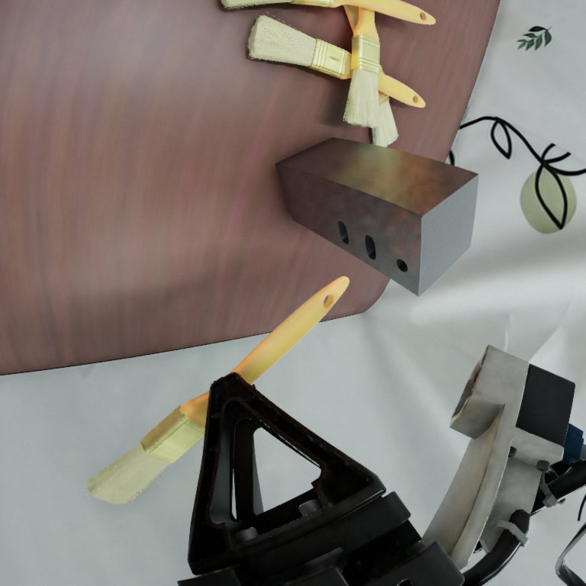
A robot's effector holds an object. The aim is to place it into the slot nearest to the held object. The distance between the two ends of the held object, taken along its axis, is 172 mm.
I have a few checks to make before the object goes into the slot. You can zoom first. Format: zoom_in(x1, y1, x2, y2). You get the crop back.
zoom_in(250, 170, 450, 370)
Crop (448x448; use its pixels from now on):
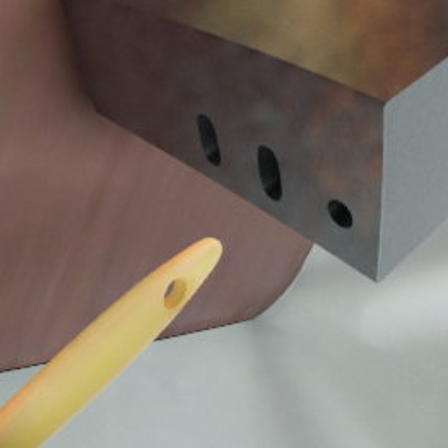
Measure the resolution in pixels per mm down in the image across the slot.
4.0
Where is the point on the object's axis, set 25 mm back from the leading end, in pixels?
[145, 312]
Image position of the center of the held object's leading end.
[218, 242]
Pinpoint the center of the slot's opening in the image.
[269, 173]
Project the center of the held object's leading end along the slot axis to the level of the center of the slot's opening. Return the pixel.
[284, 193]
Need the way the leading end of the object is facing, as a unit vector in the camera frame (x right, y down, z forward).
[0.71, -0.63, 0.30]
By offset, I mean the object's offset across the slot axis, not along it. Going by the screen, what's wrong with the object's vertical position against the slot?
It's low
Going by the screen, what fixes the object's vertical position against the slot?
Bring it higher
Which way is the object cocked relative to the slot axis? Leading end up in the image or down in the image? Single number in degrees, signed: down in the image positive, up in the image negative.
-7
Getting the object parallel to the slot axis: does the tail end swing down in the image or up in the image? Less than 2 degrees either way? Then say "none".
up
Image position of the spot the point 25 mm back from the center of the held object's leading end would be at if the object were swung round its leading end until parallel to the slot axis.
[135, 303]
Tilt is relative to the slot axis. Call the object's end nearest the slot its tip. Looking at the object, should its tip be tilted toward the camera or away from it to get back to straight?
toward
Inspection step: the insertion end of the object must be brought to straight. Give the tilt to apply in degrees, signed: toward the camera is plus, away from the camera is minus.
4°
